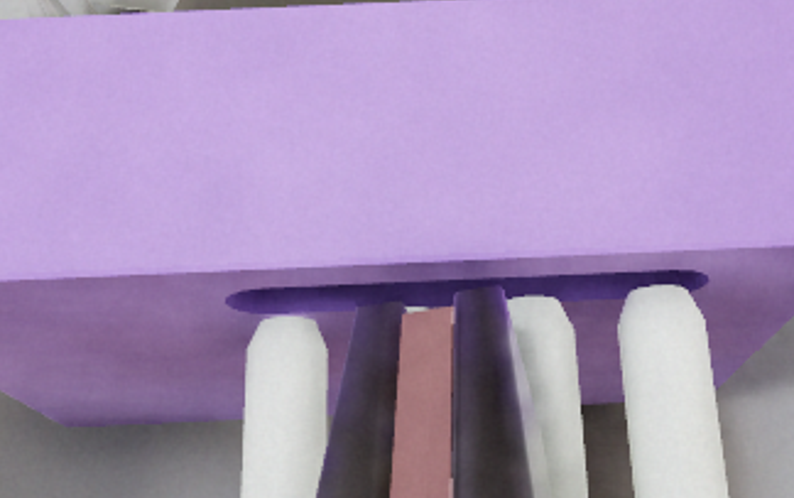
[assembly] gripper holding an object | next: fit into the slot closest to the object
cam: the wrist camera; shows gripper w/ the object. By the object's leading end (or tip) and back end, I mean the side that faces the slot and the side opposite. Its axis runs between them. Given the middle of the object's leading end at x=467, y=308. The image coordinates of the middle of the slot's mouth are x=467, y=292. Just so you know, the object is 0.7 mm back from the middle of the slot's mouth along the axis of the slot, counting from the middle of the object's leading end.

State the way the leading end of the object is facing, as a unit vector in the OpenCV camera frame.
[-0.03, -0.89, 0.45]
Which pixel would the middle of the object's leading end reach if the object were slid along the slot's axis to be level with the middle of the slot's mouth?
x=467, y=302
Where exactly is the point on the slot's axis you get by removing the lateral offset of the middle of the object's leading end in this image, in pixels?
x=467, y=299
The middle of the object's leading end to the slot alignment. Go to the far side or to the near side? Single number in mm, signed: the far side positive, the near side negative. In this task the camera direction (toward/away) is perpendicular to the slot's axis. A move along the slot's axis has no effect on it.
-3.7
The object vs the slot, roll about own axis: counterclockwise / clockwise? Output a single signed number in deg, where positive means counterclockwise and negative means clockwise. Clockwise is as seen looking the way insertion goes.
11
